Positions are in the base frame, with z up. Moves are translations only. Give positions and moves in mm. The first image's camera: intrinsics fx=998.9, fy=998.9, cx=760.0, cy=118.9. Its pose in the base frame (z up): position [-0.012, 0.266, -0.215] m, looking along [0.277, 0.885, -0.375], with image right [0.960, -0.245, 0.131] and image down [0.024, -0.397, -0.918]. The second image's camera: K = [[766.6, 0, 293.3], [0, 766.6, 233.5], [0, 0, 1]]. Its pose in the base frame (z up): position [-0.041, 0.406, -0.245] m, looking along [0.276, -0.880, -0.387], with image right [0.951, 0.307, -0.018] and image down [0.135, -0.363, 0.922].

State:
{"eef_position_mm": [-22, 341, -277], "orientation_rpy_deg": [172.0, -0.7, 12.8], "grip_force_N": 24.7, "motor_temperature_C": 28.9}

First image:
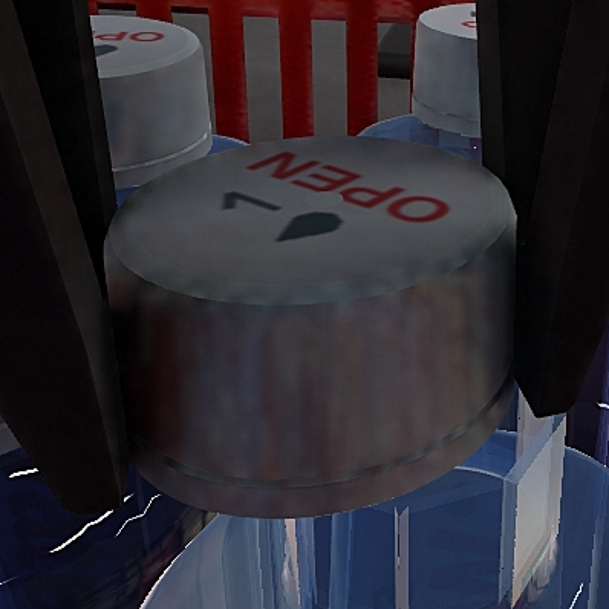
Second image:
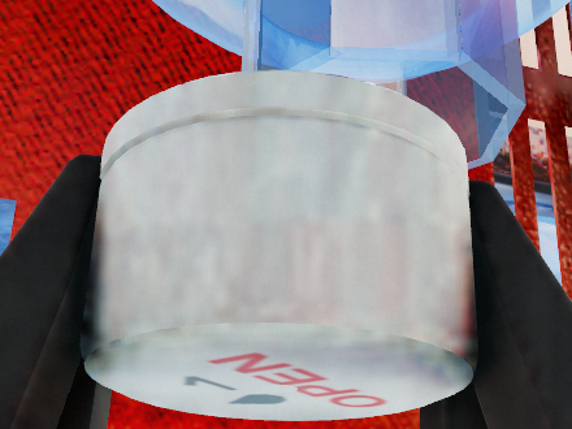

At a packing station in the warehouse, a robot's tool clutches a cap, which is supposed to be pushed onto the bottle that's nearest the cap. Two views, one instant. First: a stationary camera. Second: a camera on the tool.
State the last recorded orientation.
[172.0, -0.7, 12.8]
